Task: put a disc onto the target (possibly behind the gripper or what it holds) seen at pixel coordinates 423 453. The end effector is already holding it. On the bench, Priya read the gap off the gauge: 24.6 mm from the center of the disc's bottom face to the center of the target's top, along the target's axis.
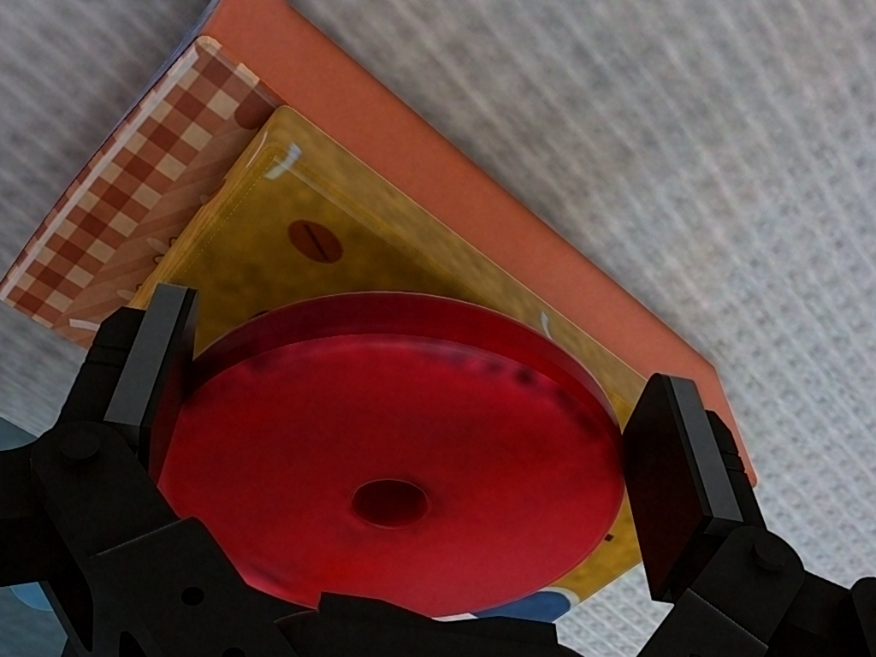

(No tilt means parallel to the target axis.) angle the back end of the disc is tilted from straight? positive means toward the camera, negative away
-5°
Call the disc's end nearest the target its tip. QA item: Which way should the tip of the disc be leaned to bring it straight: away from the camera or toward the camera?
The tip should be leaned 5° away from the camera.
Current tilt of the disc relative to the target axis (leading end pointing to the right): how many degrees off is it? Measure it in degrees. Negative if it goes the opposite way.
1
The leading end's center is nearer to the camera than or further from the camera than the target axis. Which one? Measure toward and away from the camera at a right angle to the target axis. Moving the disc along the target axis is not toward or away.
Nearer
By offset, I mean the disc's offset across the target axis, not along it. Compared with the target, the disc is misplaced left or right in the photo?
Left
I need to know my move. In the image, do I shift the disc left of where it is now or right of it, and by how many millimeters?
Right of it, 6.8 mm
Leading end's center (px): [393, 454]
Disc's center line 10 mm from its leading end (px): [390, 492]
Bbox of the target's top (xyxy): [57, 148, 764, 646]
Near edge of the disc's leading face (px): [393, 286]
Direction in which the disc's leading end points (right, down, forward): [0.01, -0.68, 0.73]
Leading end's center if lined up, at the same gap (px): [422, 531]
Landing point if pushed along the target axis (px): [396, 377]
